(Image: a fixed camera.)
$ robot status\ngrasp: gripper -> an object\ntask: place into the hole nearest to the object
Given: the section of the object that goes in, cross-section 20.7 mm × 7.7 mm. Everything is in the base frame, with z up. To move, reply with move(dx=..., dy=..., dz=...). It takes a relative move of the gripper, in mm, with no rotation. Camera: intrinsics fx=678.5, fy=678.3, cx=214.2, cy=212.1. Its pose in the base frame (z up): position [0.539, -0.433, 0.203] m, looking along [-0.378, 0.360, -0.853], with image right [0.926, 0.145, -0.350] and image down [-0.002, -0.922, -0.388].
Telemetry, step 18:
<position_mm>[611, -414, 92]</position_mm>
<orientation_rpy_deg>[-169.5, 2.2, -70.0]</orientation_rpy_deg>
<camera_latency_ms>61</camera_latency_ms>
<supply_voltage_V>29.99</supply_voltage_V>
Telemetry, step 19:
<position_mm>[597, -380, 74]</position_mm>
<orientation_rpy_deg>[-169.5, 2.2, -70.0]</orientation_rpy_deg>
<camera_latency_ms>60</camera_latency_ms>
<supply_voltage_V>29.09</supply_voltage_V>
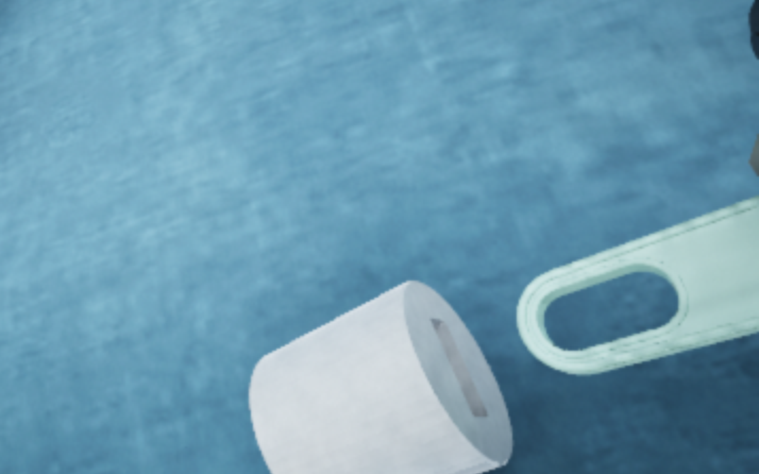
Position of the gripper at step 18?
[611, -414, 92]
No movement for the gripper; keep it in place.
move(dx=0, dy=0, dz=0)
